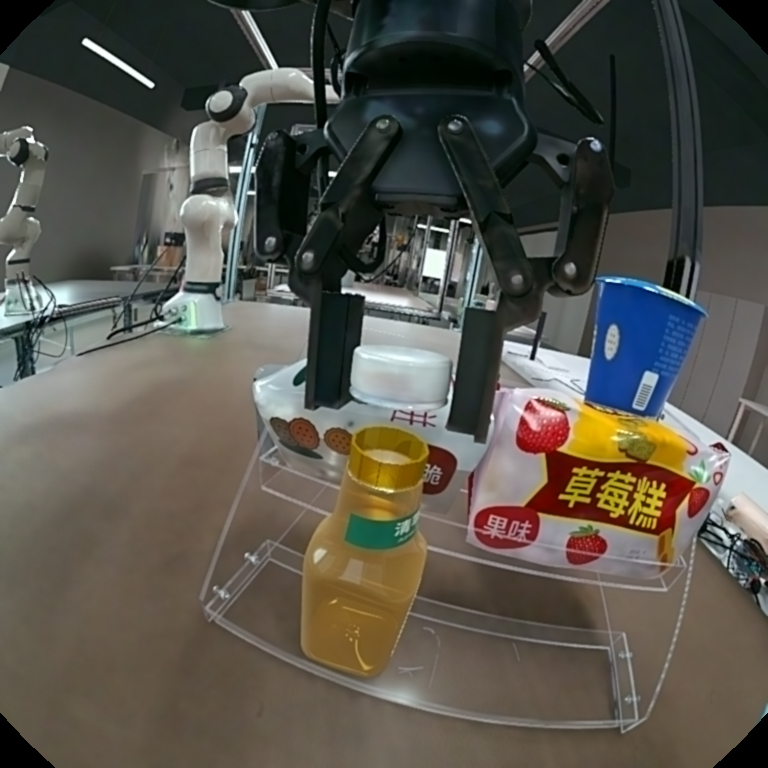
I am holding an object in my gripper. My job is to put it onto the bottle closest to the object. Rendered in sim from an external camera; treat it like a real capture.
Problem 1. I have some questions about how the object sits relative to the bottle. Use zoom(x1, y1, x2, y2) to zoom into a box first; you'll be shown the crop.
zoom(310, 310, 500, 500)
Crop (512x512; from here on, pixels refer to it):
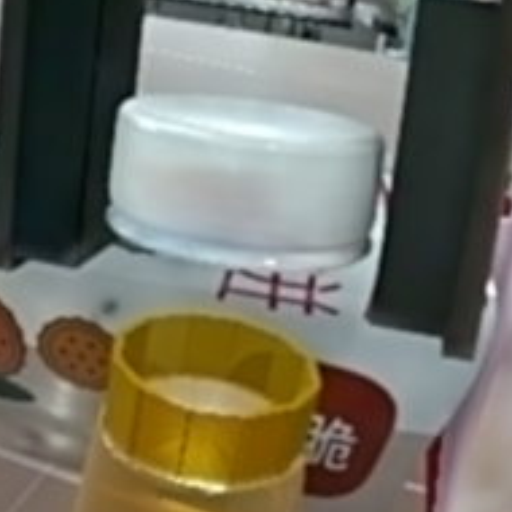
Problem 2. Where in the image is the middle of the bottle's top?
(216, 358)
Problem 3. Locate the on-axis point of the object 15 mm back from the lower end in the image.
(252, 129)
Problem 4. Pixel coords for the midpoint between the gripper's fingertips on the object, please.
(230, 304)
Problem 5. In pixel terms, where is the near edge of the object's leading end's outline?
(231, 269)
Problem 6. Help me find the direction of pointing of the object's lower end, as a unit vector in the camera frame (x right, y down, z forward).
[-0.11, 0.97, 0.23]
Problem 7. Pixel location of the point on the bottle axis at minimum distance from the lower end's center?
(241, 229)
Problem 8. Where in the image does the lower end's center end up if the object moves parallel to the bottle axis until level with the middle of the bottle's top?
(215, 359)
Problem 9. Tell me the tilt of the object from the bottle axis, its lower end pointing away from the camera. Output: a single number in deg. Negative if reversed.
-5.1
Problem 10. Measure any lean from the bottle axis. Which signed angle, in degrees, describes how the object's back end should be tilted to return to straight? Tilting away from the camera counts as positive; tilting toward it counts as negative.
-5.1°
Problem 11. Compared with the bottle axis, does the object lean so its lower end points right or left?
Right
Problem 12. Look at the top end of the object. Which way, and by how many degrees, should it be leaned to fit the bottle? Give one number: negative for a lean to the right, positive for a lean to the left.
-3.4°
